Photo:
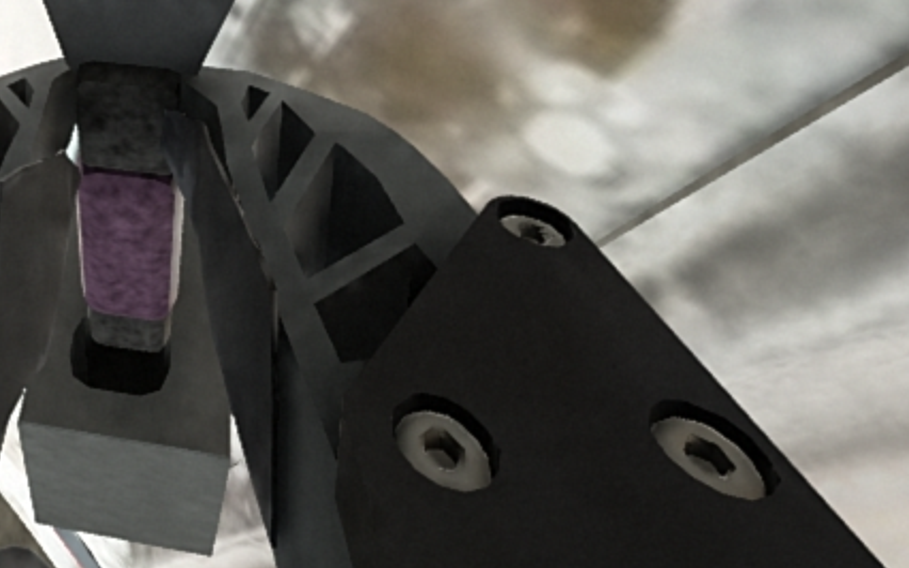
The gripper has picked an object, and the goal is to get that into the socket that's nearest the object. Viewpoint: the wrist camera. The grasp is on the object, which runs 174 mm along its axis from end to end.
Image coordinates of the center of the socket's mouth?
[120, 351]
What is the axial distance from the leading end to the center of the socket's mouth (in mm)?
1.0
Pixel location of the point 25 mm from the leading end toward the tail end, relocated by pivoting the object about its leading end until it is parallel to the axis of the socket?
[131, 264]
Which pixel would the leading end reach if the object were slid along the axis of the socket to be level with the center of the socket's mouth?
[130, 330]
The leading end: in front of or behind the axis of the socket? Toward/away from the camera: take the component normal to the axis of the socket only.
Behind
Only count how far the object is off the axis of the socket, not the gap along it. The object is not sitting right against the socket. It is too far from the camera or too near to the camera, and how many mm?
Too far from the camera, by 4.4 mm.
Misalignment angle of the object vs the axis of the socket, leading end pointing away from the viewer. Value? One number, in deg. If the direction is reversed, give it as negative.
-0.1
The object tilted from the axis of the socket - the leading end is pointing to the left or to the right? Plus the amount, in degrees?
0.2° right
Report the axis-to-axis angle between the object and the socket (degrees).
0.2
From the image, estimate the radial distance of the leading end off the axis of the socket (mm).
4.9
